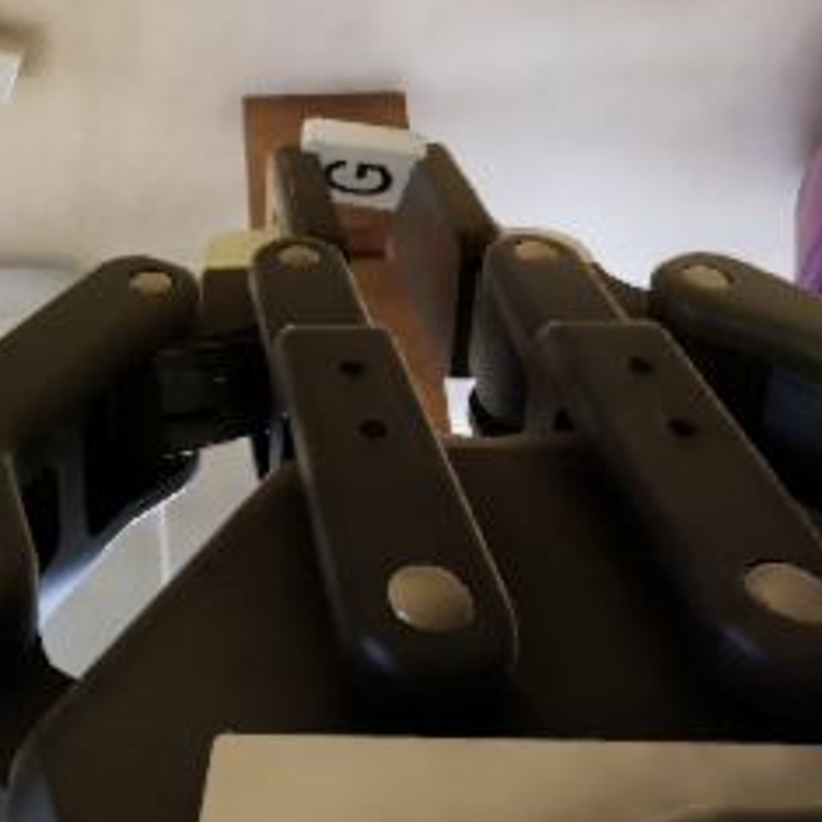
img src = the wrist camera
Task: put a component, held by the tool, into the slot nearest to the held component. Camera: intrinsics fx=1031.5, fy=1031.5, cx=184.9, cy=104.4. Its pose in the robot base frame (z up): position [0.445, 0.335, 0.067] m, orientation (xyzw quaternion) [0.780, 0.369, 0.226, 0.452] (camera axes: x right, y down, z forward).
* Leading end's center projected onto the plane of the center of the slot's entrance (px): [342, 227]
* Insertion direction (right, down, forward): [0.03, 0.49, 0.87]

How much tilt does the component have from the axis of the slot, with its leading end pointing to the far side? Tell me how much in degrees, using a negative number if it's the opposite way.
-4.6

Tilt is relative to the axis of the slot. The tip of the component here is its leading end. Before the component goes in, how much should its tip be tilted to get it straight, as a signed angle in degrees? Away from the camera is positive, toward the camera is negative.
+4.6°

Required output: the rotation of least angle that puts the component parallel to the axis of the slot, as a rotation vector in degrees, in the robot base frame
[3, 4, 0]
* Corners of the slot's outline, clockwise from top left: [281, 229], [394, 226], [398, 259], [283, 262]
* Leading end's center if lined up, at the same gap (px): [347, 212]

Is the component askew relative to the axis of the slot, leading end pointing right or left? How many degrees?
Right, 1.2°
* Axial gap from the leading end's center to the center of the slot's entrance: 14.8 mm

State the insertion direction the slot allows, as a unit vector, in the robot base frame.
[0.80, -0.60, 0.00]

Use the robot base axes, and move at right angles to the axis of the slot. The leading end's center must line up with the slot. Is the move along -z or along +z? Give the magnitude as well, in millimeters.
+z, 3.2 mm
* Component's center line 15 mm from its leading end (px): [362, 149]

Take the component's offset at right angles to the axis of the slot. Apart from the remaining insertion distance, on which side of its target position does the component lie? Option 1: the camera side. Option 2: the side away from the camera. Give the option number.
2

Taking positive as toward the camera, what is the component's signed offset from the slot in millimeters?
-3.3 mm
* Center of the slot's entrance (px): [339, 244]
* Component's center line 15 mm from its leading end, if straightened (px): [362, 155]

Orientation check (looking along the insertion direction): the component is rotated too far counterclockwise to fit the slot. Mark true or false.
False

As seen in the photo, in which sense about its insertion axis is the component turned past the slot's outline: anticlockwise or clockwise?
clockwise
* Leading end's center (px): [351, 194]

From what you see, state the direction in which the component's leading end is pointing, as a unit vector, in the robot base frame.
[0.79, -0.61, 0.08]

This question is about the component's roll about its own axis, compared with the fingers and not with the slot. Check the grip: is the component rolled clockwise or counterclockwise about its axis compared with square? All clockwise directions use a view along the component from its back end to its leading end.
Clockwise
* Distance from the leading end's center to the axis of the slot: 3.3 mm
